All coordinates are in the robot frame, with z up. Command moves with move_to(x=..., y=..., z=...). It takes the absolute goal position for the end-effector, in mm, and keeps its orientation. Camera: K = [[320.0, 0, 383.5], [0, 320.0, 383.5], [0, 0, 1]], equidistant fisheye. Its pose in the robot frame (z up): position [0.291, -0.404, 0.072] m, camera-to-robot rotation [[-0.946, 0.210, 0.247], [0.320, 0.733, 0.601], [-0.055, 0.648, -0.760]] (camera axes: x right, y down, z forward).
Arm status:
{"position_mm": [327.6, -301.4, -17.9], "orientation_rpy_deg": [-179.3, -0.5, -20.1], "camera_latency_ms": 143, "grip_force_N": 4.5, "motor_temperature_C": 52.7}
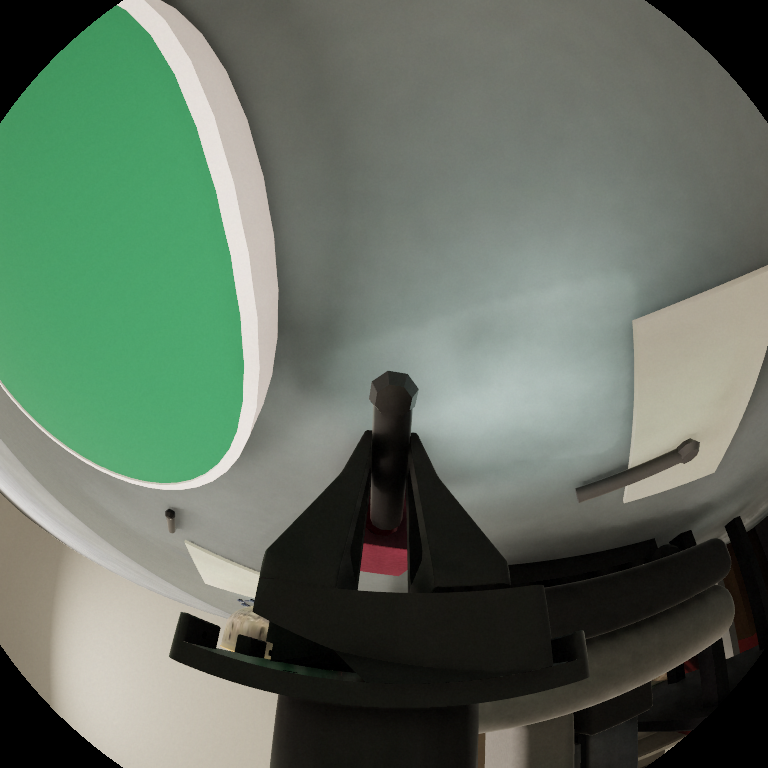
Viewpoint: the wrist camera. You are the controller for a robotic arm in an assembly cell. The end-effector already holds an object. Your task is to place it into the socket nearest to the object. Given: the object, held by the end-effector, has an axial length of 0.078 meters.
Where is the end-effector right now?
[327.6, -301.4, -17.9]
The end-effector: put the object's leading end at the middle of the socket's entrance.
move_to(x=331.1, y=-299.5, z=-19.7)
